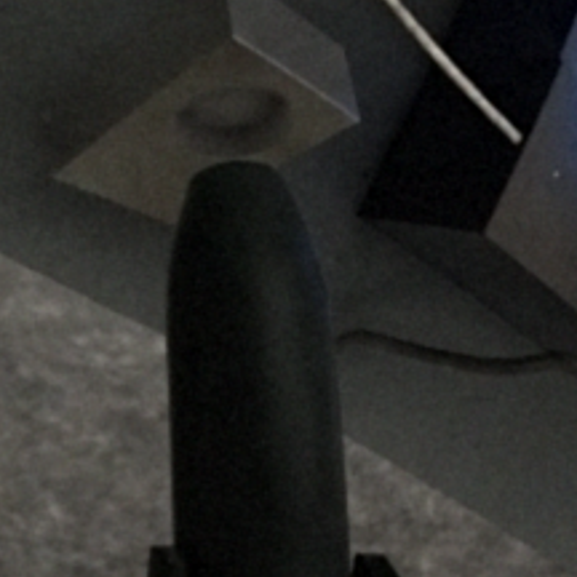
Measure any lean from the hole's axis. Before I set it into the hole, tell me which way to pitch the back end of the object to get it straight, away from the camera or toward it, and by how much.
Toward the camera by 4°
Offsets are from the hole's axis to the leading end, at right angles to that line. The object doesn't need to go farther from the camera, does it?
Yes, it does.
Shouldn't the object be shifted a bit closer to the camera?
No
